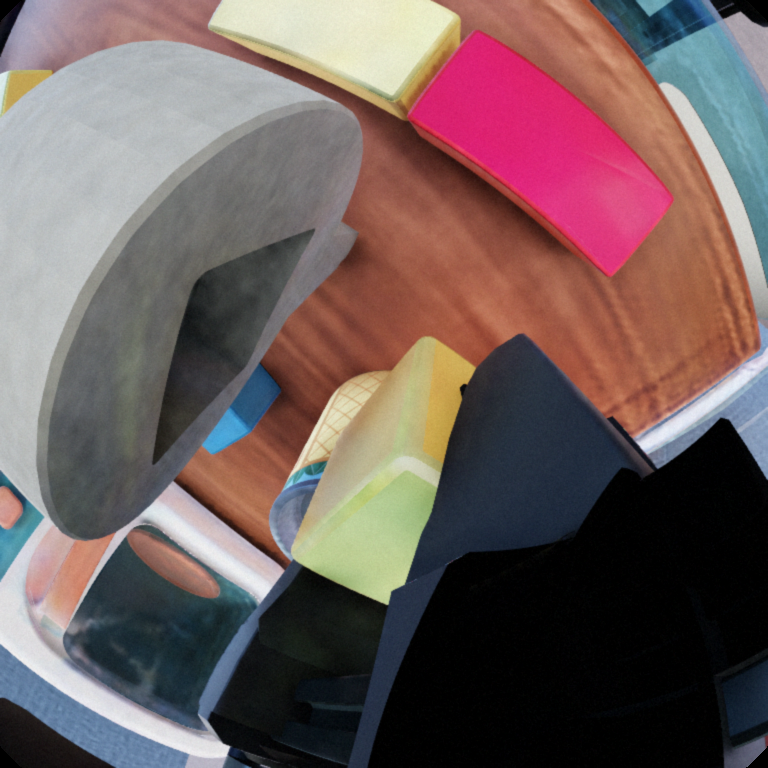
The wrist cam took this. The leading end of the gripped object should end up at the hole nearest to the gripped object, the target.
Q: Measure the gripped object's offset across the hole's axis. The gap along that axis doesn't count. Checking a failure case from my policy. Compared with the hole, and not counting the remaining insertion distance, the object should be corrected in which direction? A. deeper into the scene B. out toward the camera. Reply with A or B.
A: A
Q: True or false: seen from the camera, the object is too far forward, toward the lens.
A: True
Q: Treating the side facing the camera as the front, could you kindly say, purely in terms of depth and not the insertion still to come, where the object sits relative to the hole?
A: In front of it
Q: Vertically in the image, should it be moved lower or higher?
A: Higher
